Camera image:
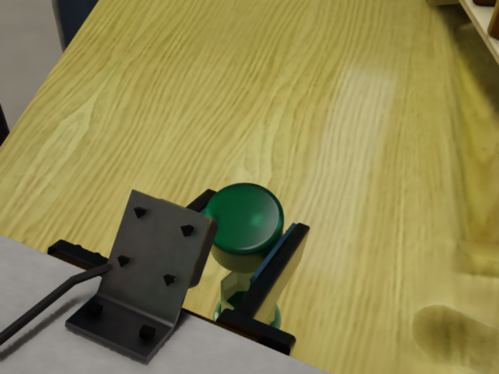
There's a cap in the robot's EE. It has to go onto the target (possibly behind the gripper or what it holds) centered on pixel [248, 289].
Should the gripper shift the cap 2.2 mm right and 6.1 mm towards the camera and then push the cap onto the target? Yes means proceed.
No. Swing the cap's rear end 3 degrees right and 11 degrees away from the camera, pivoting on its bottom. Then make that move, and slide it straight on.
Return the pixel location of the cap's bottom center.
(245, 239)
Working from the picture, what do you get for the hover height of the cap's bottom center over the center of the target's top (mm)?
32.9
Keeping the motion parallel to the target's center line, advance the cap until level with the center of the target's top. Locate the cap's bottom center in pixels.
(244, 279)
